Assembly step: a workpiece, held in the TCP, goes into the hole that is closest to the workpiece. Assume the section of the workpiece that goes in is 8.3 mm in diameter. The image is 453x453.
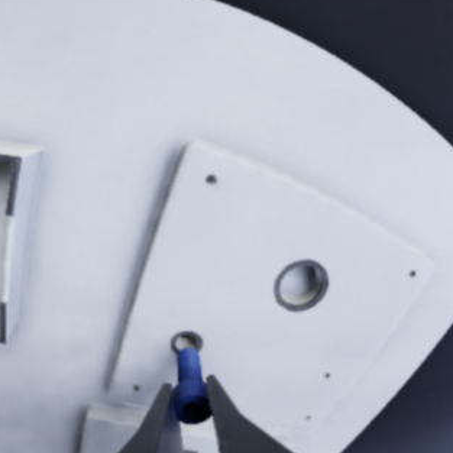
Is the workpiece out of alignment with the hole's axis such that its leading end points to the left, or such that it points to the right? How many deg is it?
right, 1 degree
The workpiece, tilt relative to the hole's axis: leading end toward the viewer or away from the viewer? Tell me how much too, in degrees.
away, 4 degrees
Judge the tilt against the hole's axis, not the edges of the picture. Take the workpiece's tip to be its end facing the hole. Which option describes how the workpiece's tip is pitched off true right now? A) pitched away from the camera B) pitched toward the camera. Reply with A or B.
A
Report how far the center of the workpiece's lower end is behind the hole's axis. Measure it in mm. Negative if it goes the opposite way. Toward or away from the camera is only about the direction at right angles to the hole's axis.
-0.4
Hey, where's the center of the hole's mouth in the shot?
(186, 344)
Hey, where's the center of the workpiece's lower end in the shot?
(188, 356)
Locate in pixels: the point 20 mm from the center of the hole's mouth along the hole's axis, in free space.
(190, 379)
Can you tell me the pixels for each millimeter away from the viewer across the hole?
2.0
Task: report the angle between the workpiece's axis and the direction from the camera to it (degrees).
36 degrees
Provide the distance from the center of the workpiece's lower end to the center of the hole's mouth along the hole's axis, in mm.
8.1 mm
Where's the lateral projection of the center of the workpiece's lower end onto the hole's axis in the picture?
(188, 357)
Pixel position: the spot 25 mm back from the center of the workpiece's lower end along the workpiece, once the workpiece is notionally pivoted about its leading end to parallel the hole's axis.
(193, 407)
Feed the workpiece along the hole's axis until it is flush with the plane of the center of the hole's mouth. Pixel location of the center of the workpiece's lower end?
(186, 343)
